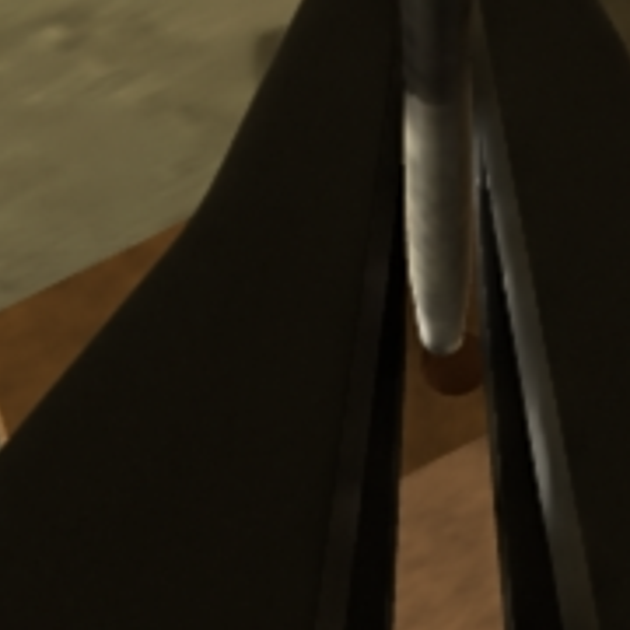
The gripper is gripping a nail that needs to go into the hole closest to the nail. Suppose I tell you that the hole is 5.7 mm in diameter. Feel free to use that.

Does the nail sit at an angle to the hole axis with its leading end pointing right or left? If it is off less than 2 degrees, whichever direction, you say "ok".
left

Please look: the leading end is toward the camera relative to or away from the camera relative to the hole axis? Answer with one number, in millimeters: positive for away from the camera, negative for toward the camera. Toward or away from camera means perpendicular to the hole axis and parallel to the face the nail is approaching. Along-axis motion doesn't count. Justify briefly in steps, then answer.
Leading end at (442, 335), hole at (455, 363)
Gap along the axis ≈ 4.0 mm
Pushed straight in, it lands at (450, 362)
Its miss has a component of 2.2 px away from the camera
Scale that way ≈ 11.31 px/mm
Offset = 2.2 / 11.31 = 0.2 mm
=> 0.2

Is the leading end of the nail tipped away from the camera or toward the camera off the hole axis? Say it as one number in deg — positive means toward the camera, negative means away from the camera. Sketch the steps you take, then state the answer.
Leading end at (442, 335)
30 mm back along its center line: (438, 158)
If it were straight, that would be at (371, 100)
The difference has a component of 67.4 px toward the camera
At about 11.84 px/mm, that's 67.4 / 11.84 = 5.7 mm
Its rear end leans asin(5.7 / 30) = 11° that way, so its leading end points away from the camera
=> -11

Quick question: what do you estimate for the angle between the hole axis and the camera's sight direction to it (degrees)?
32 degrees

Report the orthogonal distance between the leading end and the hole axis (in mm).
0.4 mm
